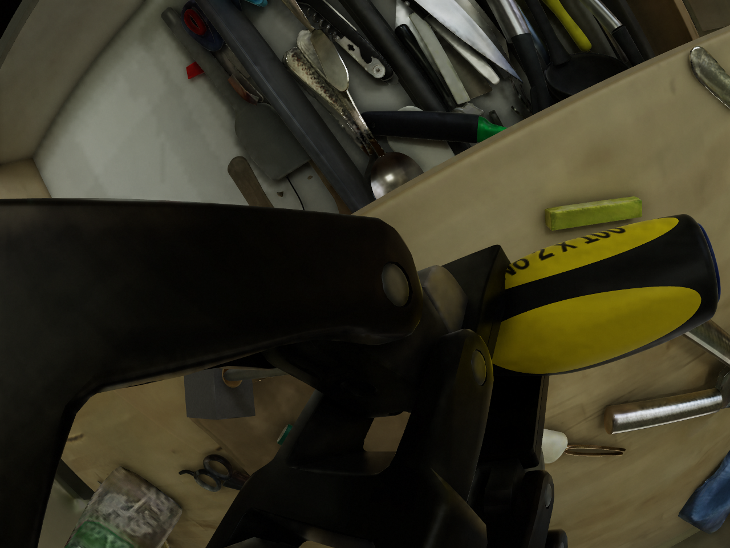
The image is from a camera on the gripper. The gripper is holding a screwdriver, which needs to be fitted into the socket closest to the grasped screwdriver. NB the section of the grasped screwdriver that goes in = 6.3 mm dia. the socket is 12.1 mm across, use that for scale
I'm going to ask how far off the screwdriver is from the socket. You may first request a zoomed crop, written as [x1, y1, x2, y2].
[170, 320, 270, 420]
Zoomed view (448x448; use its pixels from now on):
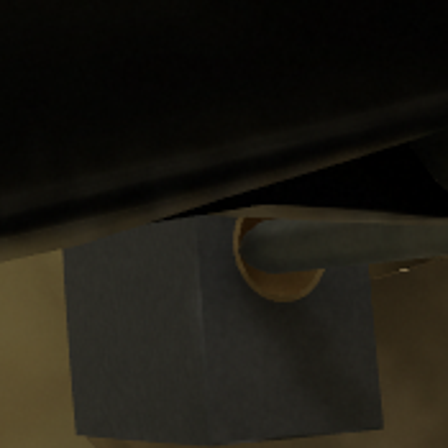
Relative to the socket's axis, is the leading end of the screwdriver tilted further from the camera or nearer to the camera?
Further
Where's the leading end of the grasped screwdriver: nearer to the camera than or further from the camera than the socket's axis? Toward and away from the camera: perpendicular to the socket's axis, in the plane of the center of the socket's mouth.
Nearer
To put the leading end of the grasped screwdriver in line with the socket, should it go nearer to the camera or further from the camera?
Further
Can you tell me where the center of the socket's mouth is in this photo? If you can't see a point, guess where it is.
(280, 246)
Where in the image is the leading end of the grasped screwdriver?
(243, 250)
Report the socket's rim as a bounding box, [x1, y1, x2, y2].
[238, 196, 321, 295]
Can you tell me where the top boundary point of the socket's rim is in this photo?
(274, 196)
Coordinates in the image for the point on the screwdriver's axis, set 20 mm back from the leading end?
(323, 240)
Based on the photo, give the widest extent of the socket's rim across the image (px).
100
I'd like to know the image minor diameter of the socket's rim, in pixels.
82
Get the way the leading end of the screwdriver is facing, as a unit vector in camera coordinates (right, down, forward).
[-0.73, 0.28, 0.62]
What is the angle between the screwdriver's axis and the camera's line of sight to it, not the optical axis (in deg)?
26
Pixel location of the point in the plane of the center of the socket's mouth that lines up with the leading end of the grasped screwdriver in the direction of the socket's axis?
(236, 251)
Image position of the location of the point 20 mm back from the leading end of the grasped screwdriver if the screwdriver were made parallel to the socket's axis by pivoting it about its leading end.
(340, 239)
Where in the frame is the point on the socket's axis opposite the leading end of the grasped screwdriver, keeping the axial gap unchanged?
(288, 245)
